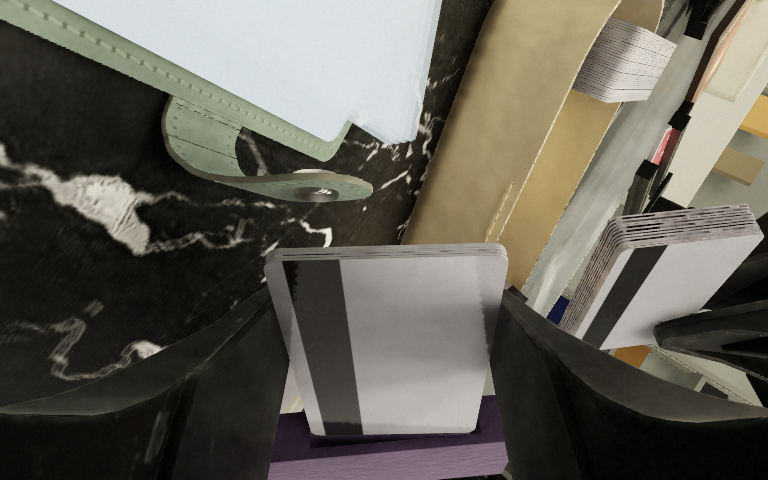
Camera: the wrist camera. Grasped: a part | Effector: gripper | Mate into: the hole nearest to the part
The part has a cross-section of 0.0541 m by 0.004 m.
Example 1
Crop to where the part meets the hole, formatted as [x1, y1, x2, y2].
[210, 150, 540, 480]
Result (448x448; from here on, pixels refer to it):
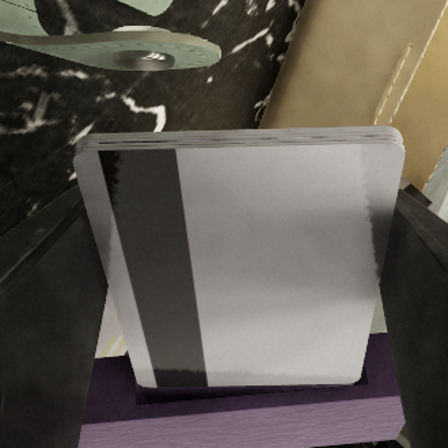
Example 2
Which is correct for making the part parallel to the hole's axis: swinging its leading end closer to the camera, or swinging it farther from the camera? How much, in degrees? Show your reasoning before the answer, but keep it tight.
If it were straight, the part would be seen about 18° from end-on
It's seen about 25° from end-on
Its tail end leans 25 - 18 = 7° farther from the camera, so its leading end points closer to the camera
Answer: 7° farther
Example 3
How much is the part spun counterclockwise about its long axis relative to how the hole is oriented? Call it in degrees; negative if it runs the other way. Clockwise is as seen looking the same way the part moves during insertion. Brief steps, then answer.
Across its leading end, its midline runs from (142, 380) to (356, 375)
Matched to the hole, that would run from (141, 387) to (354, 368)
So it's rolled about 4° clockwise
Answer: -4
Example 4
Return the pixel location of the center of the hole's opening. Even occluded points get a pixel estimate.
(251, 379)
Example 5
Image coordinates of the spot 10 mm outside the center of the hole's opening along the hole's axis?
(250, 366)
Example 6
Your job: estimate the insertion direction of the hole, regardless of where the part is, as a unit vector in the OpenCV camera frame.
[0.03, 0.61, 0.79]
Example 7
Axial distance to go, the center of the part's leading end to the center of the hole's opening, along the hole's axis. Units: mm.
1.5 mm
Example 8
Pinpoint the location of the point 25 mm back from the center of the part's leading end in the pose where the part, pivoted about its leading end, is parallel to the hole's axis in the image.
(246, 341)
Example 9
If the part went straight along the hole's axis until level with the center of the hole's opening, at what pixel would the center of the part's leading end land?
(248, 380)
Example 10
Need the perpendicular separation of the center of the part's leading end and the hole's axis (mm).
0.6
